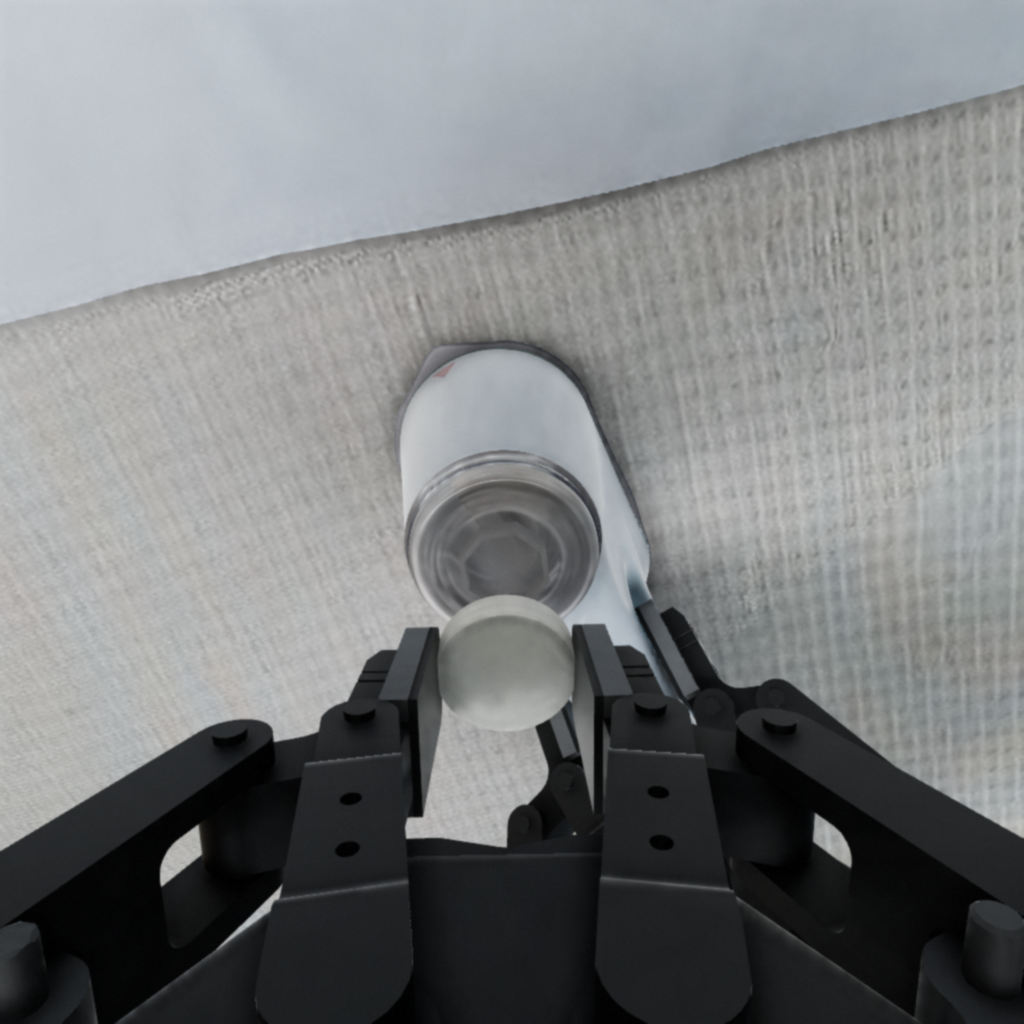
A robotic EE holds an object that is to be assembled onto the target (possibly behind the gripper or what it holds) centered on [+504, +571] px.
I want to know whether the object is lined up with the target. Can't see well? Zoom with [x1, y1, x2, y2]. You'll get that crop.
[390, 480, 670, 760]
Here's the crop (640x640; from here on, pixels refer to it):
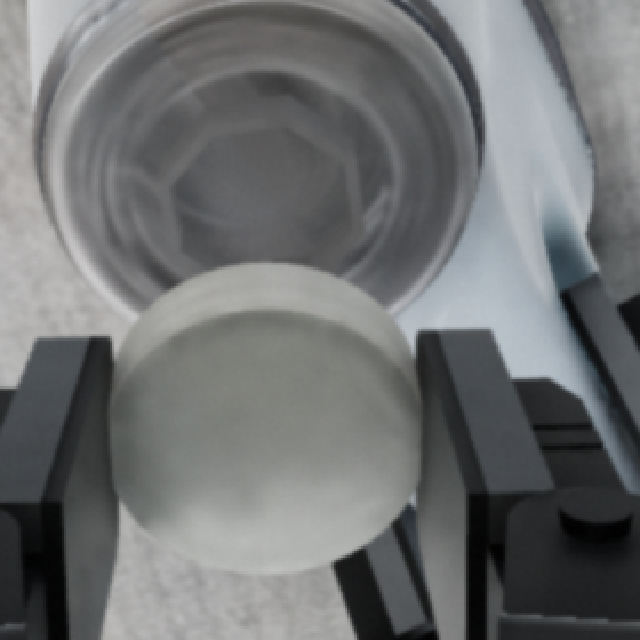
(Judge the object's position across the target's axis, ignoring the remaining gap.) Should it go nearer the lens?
Yes
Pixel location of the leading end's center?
(265, 397)
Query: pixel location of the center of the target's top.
(261, 209)
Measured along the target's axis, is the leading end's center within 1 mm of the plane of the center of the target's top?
no
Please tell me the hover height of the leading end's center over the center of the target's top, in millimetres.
34.8
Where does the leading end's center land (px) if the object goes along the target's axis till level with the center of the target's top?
(259, 222)
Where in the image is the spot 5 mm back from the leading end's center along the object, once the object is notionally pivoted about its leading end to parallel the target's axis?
(266, 428)
